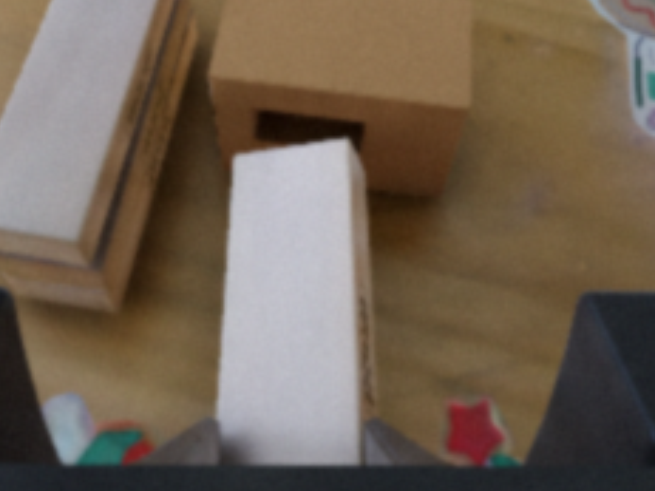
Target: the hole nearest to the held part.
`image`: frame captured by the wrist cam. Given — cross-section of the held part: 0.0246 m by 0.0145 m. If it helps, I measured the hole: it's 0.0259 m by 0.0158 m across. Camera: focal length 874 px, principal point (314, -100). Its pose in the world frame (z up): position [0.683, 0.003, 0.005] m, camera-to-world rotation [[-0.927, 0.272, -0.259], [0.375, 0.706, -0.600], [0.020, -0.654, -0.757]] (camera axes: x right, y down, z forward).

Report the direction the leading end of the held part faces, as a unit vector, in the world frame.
[-0.37, -0.92, -0.10]
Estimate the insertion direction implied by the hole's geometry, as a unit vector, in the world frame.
[-0.49, -0.87, 0.00]
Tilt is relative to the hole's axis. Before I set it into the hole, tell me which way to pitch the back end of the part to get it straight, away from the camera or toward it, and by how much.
Away from the camera by 6°
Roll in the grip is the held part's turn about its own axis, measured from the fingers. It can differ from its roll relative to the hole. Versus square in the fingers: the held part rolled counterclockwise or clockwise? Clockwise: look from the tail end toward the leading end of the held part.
counterclockwise
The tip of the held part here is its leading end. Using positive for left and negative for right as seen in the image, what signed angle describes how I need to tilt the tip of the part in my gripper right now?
-7°
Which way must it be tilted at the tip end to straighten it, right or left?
right
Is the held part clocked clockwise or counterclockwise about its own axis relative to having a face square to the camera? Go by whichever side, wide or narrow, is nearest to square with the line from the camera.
counterclockwise
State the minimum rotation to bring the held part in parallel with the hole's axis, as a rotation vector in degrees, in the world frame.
[-5, 3, -8]
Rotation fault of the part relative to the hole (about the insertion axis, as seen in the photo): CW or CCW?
CCW
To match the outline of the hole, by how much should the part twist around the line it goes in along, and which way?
Clockwise, 17°.
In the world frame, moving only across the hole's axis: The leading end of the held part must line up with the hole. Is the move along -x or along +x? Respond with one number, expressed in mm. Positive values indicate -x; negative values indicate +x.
0
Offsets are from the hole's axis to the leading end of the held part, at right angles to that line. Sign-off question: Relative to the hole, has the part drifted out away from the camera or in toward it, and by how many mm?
In toward the camera, 14 mm
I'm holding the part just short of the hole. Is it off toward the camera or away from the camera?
It's off toward the camera.
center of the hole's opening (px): (307, 131)
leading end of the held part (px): (300, 162)
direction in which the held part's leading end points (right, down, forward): [-0.01, -0.69, 0.72]
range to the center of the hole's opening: 20.9 cm
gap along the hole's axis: 14 mm
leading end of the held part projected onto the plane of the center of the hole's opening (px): (309, 102)
